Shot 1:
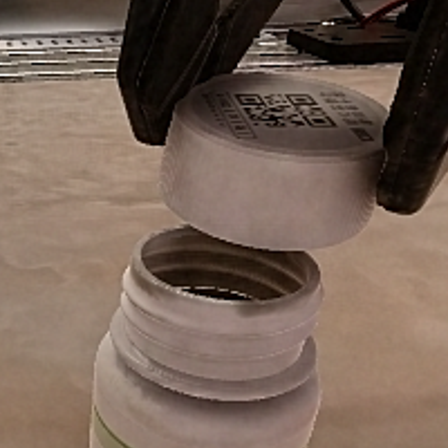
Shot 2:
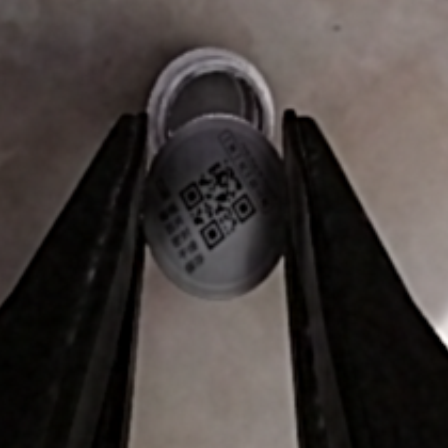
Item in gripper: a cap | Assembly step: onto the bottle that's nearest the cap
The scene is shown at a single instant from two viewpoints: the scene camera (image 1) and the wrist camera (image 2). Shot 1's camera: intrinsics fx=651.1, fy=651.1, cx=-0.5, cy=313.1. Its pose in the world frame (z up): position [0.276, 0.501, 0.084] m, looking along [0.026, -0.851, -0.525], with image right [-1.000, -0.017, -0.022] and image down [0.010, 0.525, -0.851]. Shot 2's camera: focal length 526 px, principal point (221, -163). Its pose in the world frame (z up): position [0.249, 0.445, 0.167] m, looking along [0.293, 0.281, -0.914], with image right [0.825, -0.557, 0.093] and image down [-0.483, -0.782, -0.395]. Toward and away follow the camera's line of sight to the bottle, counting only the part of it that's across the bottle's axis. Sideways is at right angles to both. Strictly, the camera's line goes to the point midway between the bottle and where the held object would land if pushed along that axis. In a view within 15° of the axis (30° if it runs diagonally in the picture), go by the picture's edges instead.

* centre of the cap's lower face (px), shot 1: (259, 194)
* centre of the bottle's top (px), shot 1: (223, 258)
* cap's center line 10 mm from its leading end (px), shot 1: (280, 120)
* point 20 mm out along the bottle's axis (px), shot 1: (253, 88)
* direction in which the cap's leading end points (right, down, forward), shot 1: [0.01, 0.77, 0.64]
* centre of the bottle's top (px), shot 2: (217, 124)
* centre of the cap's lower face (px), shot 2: (218, 195)
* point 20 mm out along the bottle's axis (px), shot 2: (228, 136)
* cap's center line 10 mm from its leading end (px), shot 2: (217, 201)
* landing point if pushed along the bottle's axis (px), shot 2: (216, 189)
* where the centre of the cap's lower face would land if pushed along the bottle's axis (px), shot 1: (252, 227)
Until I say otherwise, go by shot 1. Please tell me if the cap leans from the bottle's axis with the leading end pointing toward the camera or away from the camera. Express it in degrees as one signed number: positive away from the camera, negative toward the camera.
7
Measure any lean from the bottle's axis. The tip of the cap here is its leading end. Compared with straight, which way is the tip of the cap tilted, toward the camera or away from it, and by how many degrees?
Away from the camera, 7°
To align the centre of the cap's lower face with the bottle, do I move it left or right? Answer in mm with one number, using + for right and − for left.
-2.8
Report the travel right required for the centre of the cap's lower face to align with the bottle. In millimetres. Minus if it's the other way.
-2.8
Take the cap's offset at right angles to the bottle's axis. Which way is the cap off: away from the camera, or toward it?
away
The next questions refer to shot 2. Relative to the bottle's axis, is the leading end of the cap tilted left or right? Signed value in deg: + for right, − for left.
6
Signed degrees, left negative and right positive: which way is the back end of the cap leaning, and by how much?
-6°
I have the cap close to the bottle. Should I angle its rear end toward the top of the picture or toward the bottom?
Bottom
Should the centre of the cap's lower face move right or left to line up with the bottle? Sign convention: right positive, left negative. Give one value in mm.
0.3
